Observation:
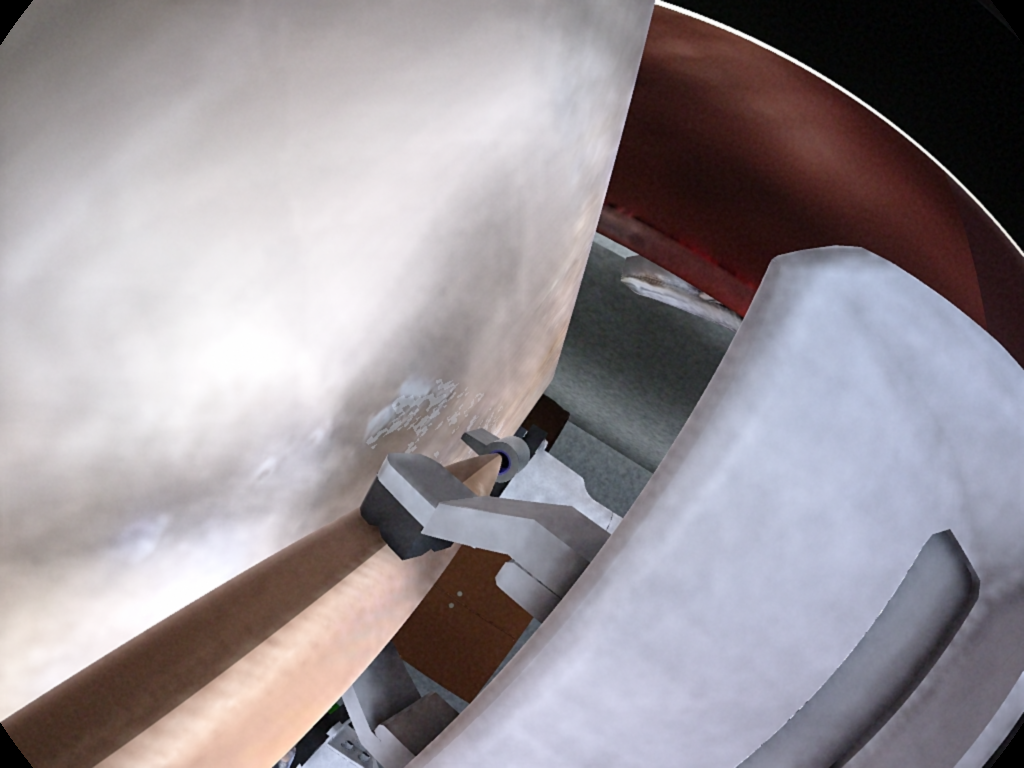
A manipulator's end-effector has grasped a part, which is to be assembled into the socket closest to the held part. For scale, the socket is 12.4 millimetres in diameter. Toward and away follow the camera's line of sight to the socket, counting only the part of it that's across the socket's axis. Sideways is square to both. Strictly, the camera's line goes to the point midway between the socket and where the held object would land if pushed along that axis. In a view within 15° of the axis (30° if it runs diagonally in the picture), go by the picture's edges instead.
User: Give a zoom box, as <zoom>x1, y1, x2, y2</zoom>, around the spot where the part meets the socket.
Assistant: <zoom>430, 410, 530, 510</zoom>
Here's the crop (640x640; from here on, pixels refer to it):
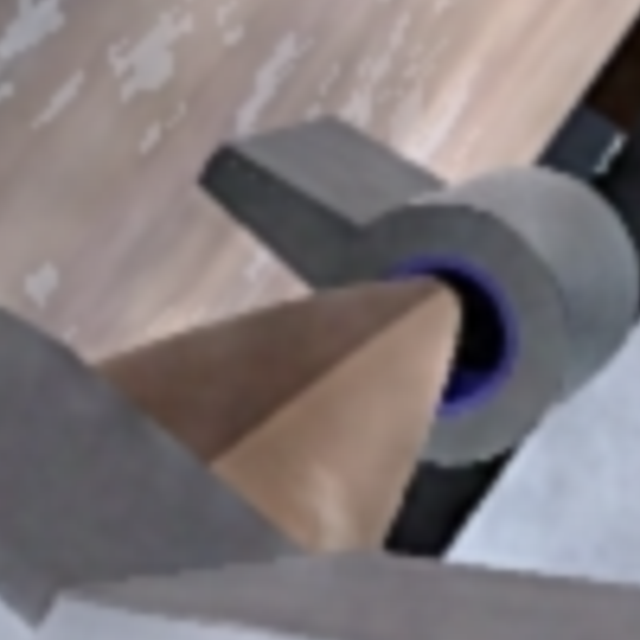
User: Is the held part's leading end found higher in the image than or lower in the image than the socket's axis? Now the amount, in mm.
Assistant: 2.4 mm higher
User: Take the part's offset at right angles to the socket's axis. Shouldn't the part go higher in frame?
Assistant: No
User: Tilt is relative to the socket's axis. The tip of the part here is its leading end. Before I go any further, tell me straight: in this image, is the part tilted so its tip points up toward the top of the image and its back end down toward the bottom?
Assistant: Yes
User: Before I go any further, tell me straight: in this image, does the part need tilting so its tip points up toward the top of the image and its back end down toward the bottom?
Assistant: No
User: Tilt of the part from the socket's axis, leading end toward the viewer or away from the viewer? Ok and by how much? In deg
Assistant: 2 degrees away
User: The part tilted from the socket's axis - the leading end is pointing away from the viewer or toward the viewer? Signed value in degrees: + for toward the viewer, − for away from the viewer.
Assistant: -2
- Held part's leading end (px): [427, 309]
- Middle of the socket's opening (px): [437, 335]
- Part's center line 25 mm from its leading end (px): [365, 364]
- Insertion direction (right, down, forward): [0.22, 0.03, 0.98]
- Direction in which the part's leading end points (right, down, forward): [0.16, 0.00, 0.99]
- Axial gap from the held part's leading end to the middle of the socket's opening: 3.0 mm
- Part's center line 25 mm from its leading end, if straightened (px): [349, 354]
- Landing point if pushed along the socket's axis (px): [436, 305]
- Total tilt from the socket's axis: 4 degrees
